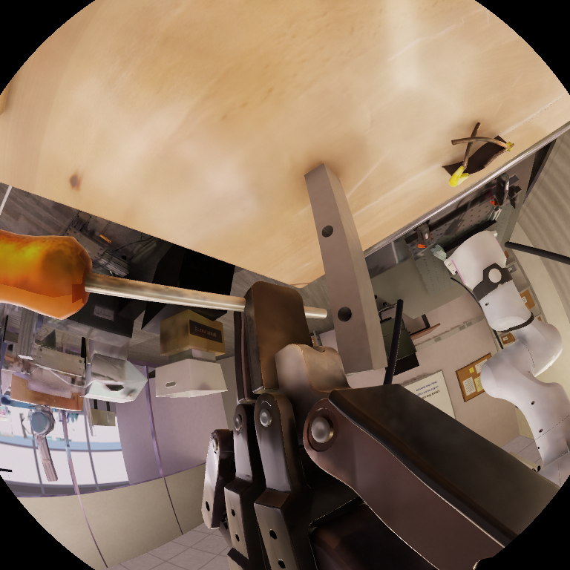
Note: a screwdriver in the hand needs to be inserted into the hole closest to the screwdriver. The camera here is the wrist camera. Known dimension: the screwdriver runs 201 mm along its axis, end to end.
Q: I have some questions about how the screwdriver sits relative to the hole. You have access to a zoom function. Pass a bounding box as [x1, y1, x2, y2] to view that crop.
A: [280, 260, 380, 360]
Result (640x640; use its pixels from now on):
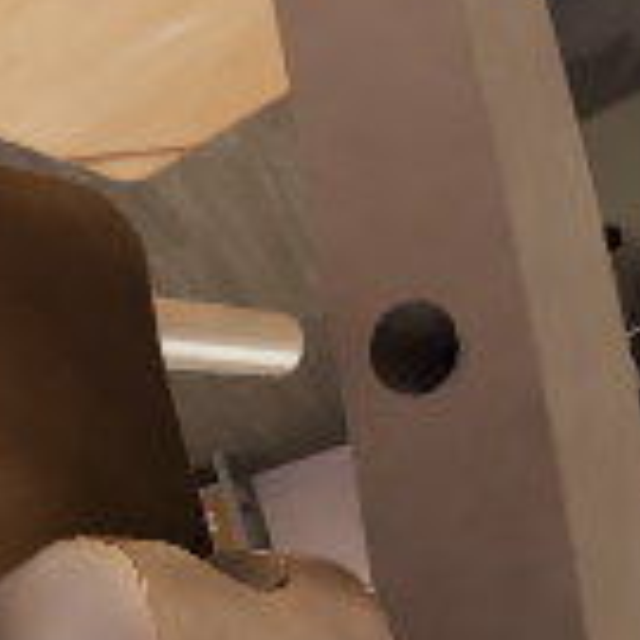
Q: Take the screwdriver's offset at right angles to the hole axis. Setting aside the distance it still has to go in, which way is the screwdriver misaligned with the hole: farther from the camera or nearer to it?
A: Nearer
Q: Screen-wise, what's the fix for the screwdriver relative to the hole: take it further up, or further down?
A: Take it further up on the screen.
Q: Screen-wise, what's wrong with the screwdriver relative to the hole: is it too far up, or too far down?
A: It's too far down on the screen.
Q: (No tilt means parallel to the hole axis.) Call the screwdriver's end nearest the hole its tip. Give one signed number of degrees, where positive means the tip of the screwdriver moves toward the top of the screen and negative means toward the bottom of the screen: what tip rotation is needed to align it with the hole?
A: -5.3
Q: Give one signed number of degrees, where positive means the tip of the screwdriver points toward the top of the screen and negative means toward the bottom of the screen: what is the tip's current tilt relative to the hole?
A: 5.3
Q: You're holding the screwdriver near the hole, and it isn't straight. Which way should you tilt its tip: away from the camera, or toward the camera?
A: away
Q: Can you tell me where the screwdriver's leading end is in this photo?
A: x=284, y=345
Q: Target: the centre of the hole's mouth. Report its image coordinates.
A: x=413, y=348
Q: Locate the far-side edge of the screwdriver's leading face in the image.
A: x=262, y=339
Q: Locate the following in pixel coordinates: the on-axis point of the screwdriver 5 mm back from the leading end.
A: x=232, y=340
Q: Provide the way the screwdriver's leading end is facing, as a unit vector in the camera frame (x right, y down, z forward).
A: [0.81, 0.15, 0.57]
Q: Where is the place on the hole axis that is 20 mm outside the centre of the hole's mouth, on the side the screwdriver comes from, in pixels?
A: x=287, y=316
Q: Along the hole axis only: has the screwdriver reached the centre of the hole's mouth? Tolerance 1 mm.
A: No
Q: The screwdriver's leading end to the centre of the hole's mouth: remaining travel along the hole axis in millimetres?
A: 22 mm
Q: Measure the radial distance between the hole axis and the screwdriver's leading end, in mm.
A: 3 mm
